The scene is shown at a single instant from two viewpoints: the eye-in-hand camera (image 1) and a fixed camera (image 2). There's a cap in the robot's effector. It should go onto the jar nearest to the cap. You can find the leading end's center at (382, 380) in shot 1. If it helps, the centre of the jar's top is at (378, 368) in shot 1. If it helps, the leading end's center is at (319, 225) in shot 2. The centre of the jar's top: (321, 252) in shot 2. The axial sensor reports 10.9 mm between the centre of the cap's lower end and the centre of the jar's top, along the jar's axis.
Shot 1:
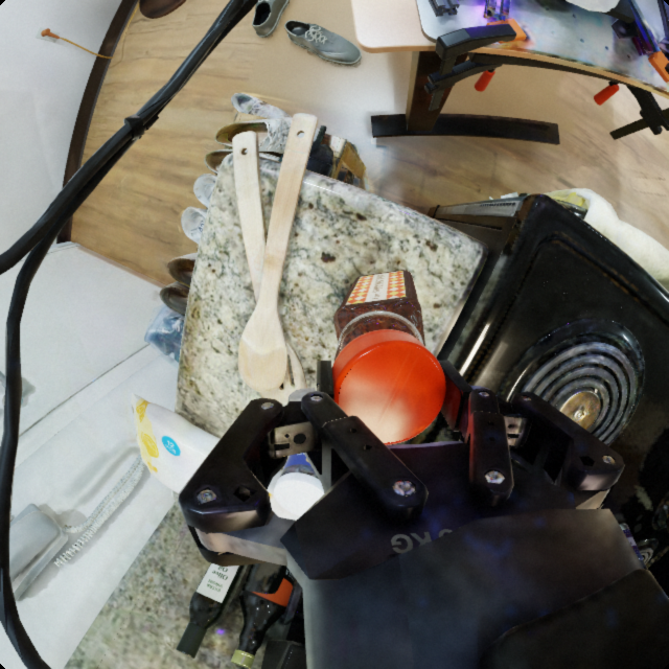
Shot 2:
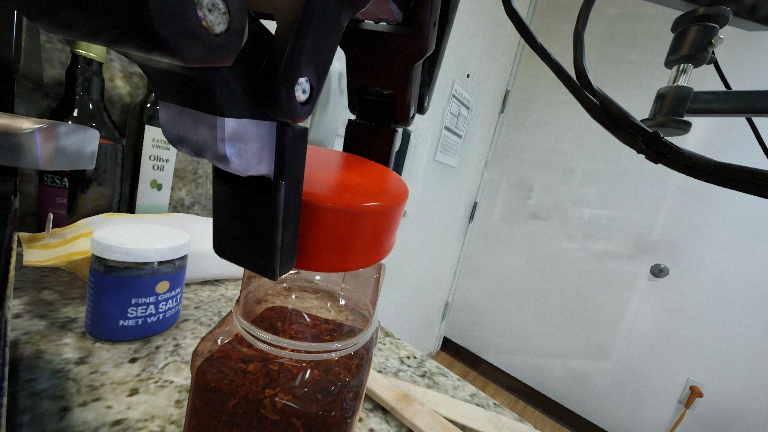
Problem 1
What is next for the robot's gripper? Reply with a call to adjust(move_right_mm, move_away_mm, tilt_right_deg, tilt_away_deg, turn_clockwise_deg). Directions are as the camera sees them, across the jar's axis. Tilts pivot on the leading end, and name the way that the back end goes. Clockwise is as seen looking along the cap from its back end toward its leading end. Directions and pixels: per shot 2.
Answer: adjust(2.4, 2.2, 1, 15, 0)

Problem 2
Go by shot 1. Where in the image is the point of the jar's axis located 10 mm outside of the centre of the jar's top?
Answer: (377, 377)

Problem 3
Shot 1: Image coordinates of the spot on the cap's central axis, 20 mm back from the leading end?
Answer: (391, 396)

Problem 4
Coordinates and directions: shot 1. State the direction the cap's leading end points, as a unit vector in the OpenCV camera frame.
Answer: [-0.06, -0.26, 0.96]

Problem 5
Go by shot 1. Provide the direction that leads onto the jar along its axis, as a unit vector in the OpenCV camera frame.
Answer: [0.18, -0.36, 0.91]

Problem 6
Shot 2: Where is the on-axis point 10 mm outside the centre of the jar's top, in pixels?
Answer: (326, 227)

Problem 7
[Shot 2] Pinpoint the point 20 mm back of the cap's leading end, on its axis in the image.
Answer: (329, 172)

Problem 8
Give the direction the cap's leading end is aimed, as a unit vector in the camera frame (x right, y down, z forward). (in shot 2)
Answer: [-0.24, 0.89, 0.39]

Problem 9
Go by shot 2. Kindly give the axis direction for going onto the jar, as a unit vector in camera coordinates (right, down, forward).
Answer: [-0.22, 0.96, 0.14]

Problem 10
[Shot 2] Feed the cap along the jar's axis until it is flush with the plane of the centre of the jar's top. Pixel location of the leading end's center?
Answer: (314, 253)

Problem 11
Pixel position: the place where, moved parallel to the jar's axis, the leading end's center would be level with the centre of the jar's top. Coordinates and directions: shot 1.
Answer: (383, 370)

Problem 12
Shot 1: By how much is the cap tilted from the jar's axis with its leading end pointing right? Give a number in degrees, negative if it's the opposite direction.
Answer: -13

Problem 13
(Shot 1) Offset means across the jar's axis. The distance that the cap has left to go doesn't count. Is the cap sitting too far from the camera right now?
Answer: Yes
